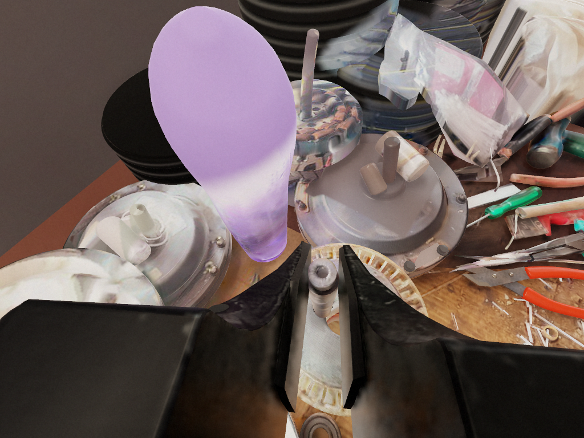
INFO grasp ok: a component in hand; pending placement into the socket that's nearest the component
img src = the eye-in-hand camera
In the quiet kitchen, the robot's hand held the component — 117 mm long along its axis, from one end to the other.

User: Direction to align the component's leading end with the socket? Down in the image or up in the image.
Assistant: down

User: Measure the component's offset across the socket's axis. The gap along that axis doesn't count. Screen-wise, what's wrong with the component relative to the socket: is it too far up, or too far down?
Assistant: It's too far up on the screen.

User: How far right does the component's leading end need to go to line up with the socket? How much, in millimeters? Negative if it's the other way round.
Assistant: 16.0

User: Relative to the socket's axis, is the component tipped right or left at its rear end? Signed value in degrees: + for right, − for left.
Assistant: -1

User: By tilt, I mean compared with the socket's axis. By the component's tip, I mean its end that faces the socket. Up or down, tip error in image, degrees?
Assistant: Up 6°

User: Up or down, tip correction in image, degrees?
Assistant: Down 6°
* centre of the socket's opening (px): (343, 317)
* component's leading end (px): (322, 308)
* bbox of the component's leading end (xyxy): [313, 299, 331, 318]
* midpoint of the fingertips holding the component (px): (324, 241)
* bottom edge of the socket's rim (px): (345, 336)
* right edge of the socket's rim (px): (361, 317)
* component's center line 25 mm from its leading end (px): (322, 303)
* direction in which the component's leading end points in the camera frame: [0.10, 0.41, 0.91]

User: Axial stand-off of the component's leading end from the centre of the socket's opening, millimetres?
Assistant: Hard to tell from nearly end-on: about 0 to 6 mm. A side view would settle it.
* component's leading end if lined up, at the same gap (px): (343, 316)
